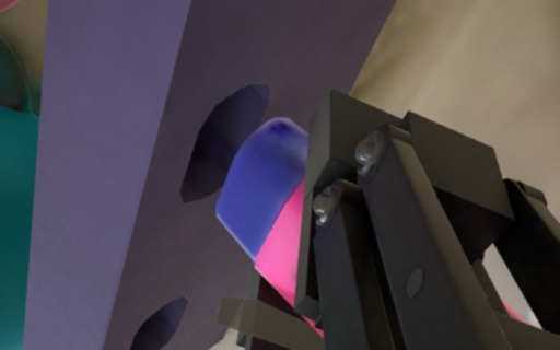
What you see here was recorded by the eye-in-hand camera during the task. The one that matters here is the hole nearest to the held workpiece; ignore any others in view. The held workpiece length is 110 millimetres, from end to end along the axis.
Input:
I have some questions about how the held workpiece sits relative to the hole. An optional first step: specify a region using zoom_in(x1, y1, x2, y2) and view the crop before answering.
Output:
zoom_in(20, 0, 360, 340)
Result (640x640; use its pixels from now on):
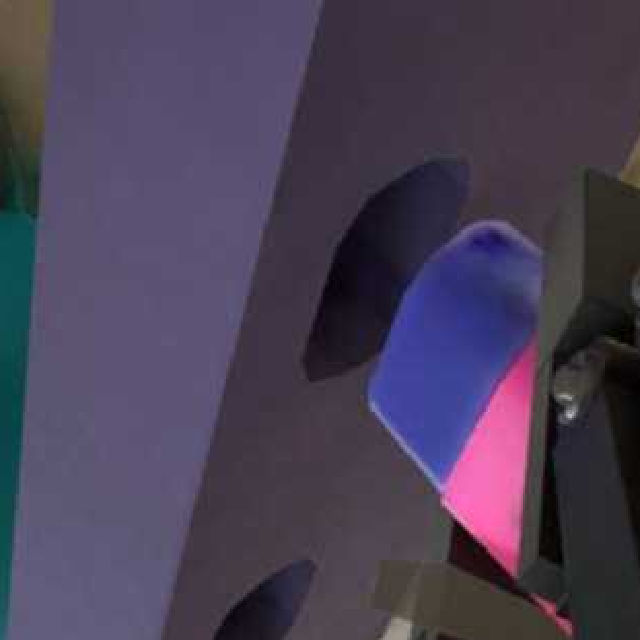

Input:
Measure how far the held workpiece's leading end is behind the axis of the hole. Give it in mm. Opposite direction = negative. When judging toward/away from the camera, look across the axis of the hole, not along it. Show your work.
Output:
Leading end at (435, 317), hole at (385, 275)
Gap along the axis ≈ 9.9 mm
Pushed straight in, it lands at (363, 246)
Its miss has a component of 35.6 px toward the viewer
Scale that way ≈ 4.55 px/mm
Offset = 35.6 / 4.55 = 7.8 mm
Final answer: -7.8
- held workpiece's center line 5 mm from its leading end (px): (473, 354)
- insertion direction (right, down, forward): [-0.68, -0.66, 0.33]
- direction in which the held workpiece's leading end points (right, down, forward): [-0.68, -0.66, 0.32]
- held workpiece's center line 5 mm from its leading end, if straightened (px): (473, 354)
